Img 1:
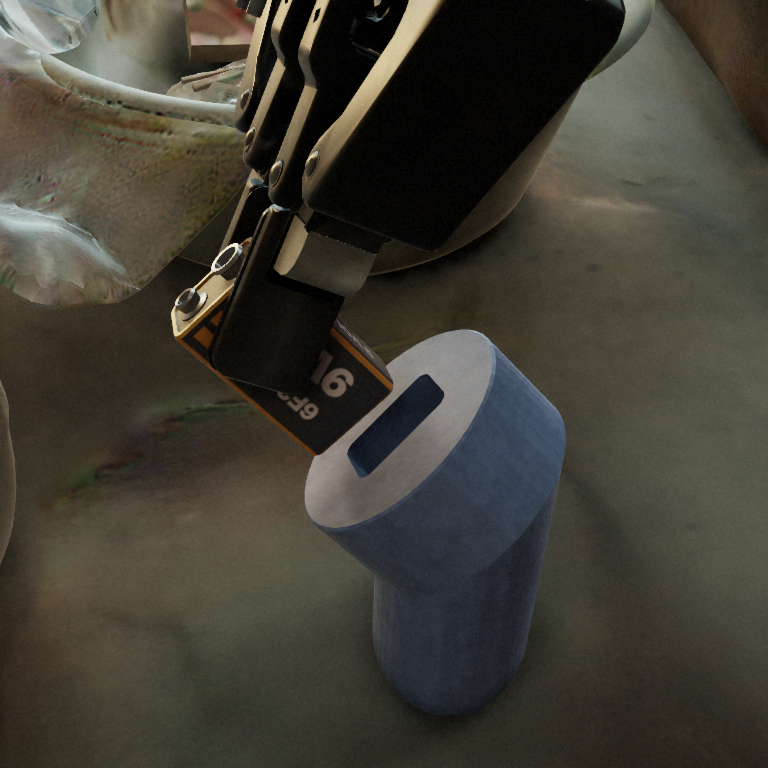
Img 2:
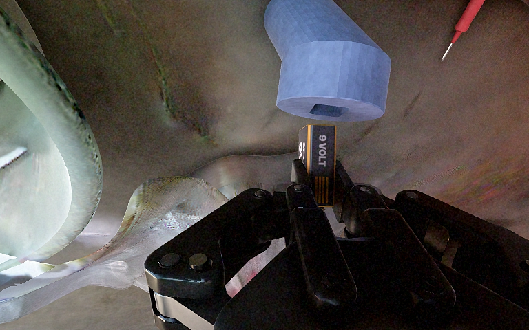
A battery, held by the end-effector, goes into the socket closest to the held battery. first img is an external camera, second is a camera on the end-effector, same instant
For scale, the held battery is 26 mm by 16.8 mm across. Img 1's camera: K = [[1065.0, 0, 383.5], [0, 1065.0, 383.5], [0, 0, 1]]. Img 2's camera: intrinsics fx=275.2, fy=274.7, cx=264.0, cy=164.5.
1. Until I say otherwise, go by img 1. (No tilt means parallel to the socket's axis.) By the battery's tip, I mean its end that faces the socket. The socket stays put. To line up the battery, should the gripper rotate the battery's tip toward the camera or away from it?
Rotate the tip 6° toward the camera.
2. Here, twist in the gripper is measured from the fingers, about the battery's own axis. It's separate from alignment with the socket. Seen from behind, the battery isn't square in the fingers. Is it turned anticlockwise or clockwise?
clockwise
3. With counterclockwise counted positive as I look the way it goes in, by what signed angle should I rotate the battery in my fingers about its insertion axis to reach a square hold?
5°
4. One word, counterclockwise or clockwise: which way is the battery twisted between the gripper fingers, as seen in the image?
clockwise
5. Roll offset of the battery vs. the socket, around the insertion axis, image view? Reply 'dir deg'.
cw 7
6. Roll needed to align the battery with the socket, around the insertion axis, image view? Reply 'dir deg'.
ccw 7
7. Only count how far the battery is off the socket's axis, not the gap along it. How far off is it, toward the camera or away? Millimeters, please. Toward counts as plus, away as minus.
-5.0 mm
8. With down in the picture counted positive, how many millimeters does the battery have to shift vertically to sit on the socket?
-4.4 mm
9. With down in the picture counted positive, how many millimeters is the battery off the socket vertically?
4.4 mm
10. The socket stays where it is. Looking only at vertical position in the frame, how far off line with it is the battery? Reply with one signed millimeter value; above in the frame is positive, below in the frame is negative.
-4.4 mm
